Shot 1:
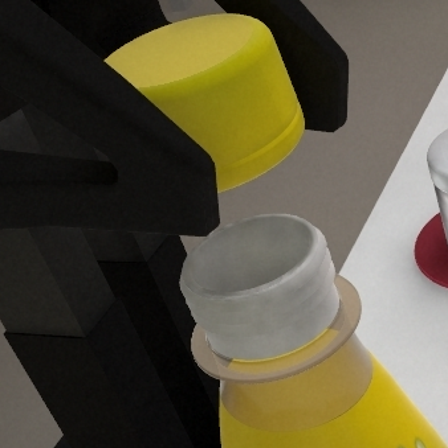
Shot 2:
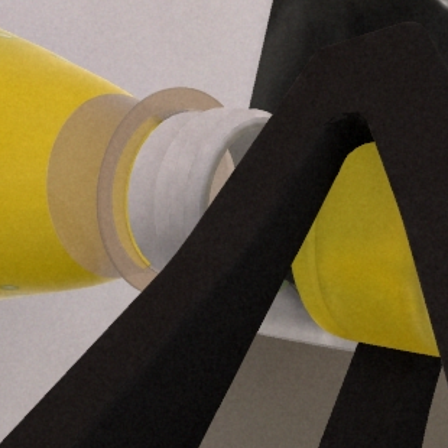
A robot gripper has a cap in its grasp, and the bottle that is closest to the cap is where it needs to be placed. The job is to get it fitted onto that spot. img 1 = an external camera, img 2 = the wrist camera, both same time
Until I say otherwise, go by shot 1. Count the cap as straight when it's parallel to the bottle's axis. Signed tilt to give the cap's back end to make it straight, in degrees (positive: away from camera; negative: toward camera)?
-2°
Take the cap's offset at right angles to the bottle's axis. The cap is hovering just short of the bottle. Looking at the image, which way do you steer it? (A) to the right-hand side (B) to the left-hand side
B
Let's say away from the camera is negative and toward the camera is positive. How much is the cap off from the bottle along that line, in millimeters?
-2.4 mm
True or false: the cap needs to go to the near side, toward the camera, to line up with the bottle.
True
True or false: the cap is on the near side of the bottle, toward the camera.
False
